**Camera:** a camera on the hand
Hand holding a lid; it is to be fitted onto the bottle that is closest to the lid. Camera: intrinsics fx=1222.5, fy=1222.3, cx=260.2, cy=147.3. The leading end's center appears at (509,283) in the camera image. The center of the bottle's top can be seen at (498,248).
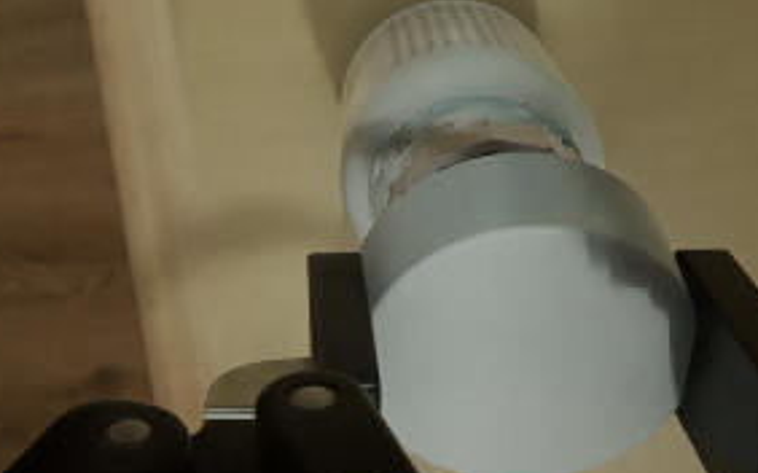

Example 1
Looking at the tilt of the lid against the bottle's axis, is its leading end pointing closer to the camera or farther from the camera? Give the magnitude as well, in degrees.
closer, 14.5°

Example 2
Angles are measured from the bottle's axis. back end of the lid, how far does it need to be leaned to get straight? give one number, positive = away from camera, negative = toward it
-14.5°

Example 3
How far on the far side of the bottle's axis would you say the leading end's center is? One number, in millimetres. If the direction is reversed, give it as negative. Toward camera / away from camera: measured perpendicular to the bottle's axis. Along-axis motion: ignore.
-6.9
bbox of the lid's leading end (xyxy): [352, 150, 669, 400]
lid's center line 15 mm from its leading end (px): (525,355)
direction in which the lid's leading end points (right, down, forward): [0.04, -0.53, 0.85]
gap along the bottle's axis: 29.6 mm
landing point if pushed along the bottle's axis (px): (486,211)
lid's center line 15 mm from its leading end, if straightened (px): (524,330)
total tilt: 14.9°
